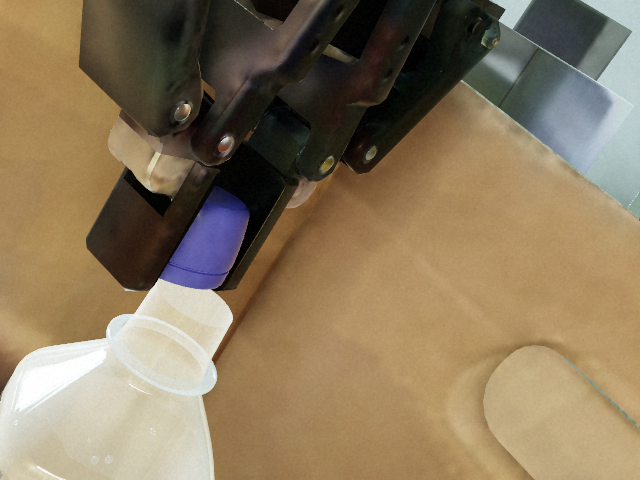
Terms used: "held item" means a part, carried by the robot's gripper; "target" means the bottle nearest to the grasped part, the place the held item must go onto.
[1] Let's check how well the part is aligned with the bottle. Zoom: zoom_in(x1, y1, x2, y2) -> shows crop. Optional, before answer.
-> zoom_in(0, 150, 270, 420)
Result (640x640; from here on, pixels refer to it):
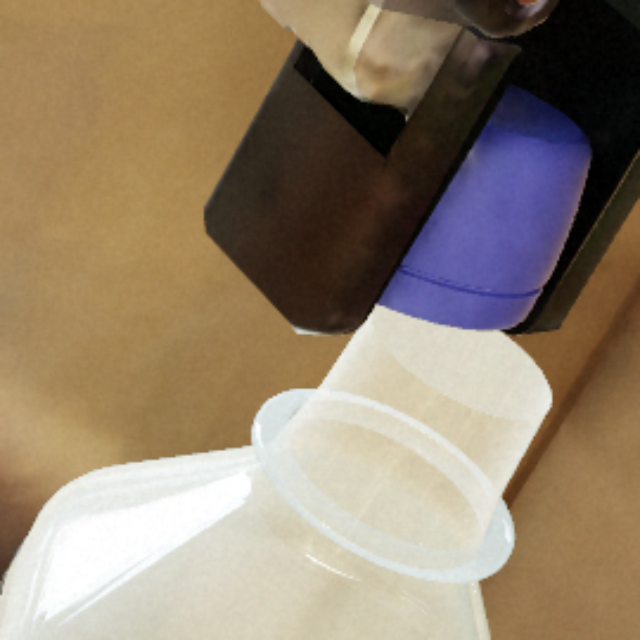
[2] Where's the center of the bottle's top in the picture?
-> [463, 355]
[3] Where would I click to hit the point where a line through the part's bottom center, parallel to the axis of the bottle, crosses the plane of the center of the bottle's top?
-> [375, 318]
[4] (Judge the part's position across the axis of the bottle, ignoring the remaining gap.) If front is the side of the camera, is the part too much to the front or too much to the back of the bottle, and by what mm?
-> Too much to the front, 3 mm.
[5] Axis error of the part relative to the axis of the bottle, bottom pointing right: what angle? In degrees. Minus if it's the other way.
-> 8.5
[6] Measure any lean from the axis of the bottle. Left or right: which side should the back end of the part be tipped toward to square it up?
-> Right
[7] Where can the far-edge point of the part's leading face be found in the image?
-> [425, 242]
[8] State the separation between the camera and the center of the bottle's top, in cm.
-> 25.3 cm
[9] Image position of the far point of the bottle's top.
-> [482, 319]
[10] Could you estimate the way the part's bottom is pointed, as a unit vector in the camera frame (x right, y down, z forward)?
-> [-0.39, 0.90, 0.21]
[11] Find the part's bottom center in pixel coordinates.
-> [402, 272]
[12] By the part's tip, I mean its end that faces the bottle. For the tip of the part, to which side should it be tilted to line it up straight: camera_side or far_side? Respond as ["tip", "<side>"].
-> ["tip", "far_side"]
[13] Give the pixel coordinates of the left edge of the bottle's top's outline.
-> [373, 303]
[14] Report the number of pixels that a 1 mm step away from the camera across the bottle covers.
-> 3.7
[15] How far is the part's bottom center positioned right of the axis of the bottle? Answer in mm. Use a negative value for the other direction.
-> -10
